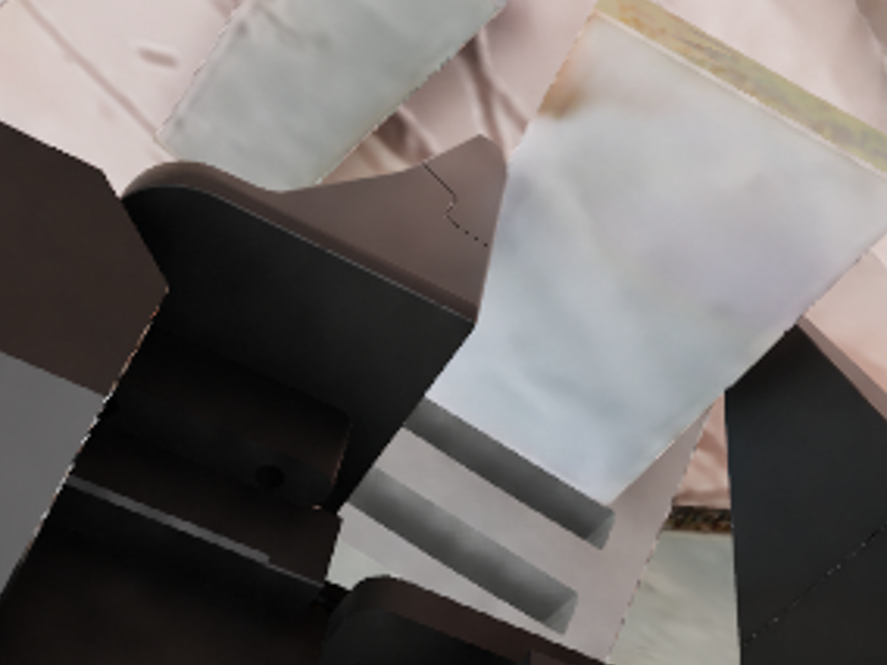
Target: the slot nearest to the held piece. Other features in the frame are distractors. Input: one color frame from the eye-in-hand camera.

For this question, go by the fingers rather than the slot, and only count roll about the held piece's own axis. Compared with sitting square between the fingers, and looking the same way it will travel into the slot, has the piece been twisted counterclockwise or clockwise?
clockwise
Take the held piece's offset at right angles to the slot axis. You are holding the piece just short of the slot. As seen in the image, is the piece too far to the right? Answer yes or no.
No
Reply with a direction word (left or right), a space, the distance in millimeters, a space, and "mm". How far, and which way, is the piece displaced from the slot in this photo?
left 4 mm
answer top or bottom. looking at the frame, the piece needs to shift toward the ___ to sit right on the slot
bottom
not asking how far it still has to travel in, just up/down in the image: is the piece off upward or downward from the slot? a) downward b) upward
b
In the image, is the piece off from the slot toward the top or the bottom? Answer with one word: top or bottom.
top
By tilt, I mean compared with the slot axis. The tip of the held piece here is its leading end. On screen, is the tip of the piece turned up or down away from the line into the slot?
up
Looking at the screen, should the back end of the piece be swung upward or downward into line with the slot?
upward
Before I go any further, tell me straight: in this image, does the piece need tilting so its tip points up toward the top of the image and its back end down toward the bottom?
No
